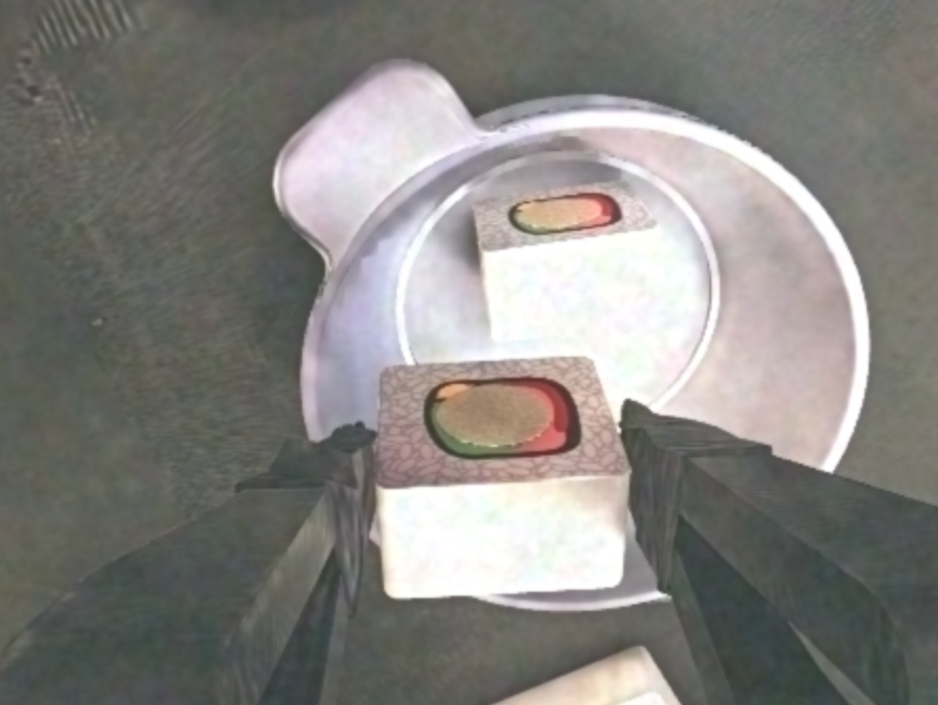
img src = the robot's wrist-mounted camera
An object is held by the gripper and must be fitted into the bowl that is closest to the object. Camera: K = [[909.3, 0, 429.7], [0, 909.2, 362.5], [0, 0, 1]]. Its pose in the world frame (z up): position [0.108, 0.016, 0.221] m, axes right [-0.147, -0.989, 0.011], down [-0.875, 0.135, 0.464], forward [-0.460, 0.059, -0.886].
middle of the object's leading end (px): (475, 406)
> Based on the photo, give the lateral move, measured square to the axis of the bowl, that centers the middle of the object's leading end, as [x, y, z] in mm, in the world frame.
[-5.4, -23.2, 0.0]
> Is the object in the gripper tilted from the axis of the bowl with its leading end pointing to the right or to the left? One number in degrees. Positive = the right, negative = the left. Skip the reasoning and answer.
-1.0
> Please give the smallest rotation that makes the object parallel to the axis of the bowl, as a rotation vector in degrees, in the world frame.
[-1, 1, 0]
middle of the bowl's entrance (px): (586, 398)
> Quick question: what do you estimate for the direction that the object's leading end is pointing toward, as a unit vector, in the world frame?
[0.02, 0.02, -1.00]
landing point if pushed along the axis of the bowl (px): (474, 390)
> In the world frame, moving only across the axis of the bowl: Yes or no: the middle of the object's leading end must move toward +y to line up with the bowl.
no
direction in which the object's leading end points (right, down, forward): [-0.03, -0.48, 0.88]
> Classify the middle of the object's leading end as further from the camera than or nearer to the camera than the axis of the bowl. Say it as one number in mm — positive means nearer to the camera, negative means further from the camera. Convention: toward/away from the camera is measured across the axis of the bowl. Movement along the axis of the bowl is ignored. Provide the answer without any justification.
7.5
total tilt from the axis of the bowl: 1.6 degrees
